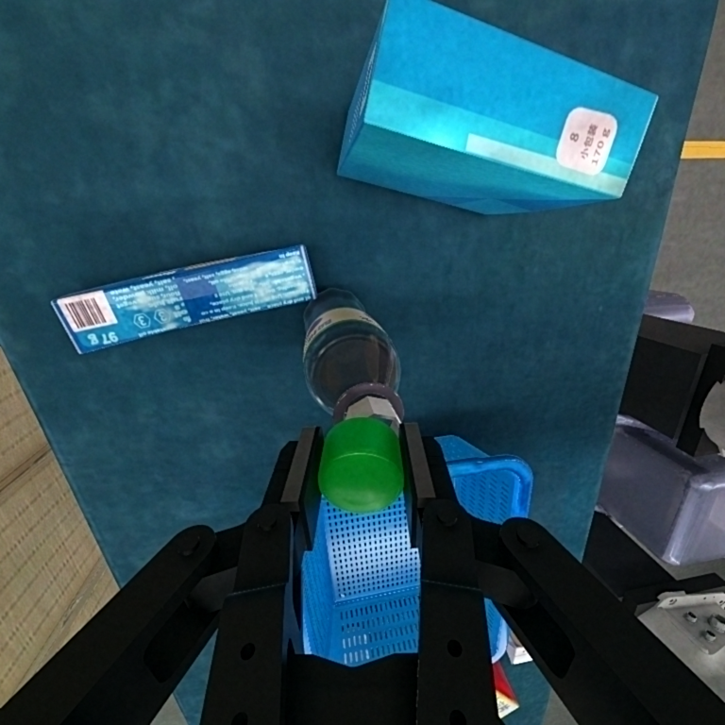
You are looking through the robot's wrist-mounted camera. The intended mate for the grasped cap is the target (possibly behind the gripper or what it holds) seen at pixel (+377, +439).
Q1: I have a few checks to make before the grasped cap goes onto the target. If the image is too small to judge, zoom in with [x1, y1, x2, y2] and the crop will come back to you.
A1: [260, 360, 420, 520]
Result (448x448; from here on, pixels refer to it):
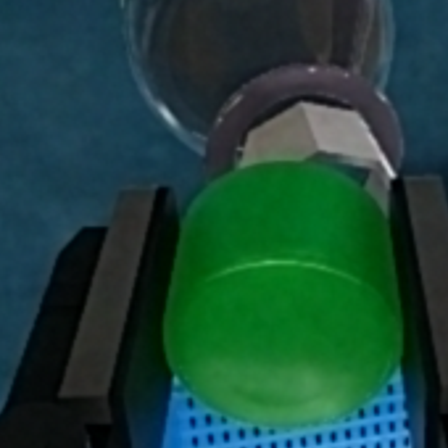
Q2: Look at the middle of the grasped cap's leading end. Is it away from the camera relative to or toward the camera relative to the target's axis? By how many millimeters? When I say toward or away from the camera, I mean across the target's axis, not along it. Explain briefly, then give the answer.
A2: Leading end at [285, 249], target at [328, 223]
Gap along the axis ≈ 5.6 mm
Pushed straight on, it lands at [280, 227]
Its miss has a component of 11.4 px toward the camera
Scale that way ≈ 5.61 px/mm
Offset = 11.4 / 5.61 = 2.0 mm
Final answer: Toward, 2.0 mm
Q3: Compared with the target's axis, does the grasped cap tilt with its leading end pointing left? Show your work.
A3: Leading end at [285, 249]
10 mm back along its center line: [284, 299]
If it were straight, that would be at [297, 293]
The difference has a component of 14.4 px left
At about 7.52 px/mm, that's 14.4 / 7.52 = 1.9 mm
Its back end leans asin(1.9 / 10) = 11° that way, so its leading end points right
Final answer: No
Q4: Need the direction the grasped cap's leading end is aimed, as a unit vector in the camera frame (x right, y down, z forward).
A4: [0.02, -0.43, 0.90]
